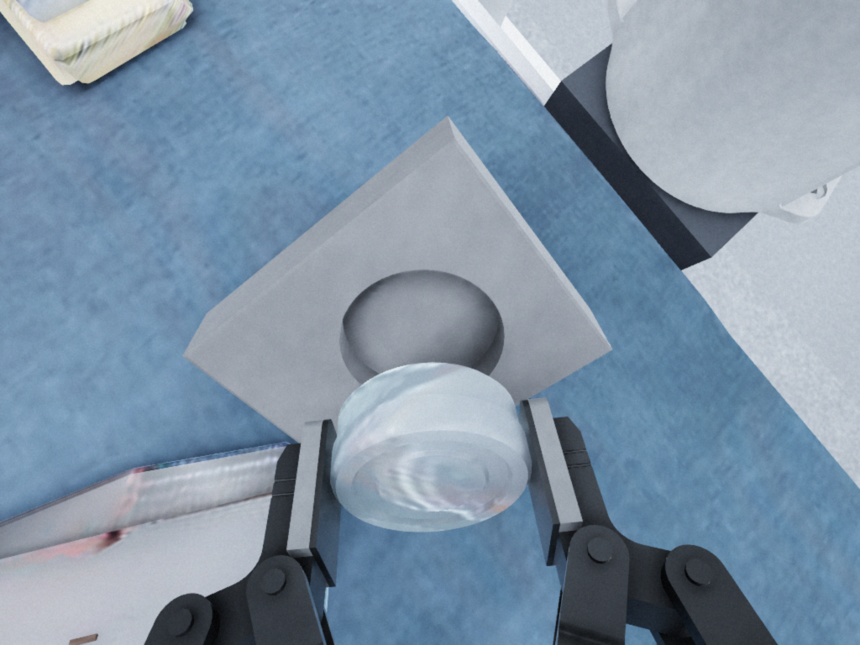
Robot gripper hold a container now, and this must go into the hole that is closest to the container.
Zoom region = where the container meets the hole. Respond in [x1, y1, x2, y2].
[210, 230, 610, 630]
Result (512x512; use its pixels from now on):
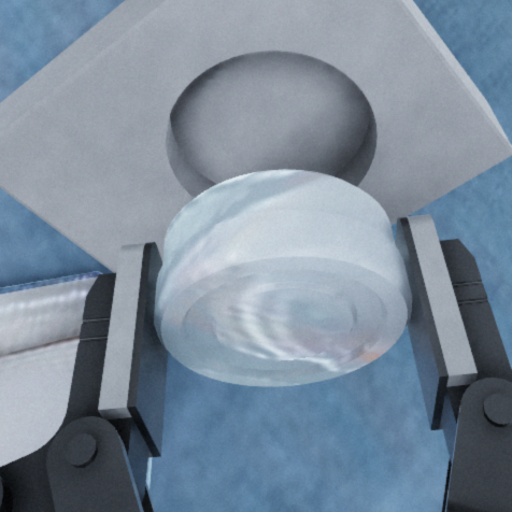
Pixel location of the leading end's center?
x=278, y=241
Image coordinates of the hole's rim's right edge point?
x=377, y=139
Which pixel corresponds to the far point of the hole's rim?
x=276, y=224
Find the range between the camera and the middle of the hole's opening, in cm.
18.8 cm
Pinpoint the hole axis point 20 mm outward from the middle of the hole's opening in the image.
x=274, y=191
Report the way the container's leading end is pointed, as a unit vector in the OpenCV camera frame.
[-0.07, -0.68, 0.73]
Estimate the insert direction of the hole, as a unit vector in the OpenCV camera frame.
[-0.04, -0.55, 0.84]
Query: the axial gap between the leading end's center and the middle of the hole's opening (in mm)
37.2
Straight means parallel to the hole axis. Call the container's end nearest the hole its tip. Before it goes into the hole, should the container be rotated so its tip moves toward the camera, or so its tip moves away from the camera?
It should be rotated so its tip moves away from the camera.
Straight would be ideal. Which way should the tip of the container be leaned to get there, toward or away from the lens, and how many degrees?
Away from the lens, 10°
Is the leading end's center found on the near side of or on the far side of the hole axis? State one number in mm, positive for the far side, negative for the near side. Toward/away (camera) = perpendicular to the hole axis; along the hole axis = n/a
+0.5
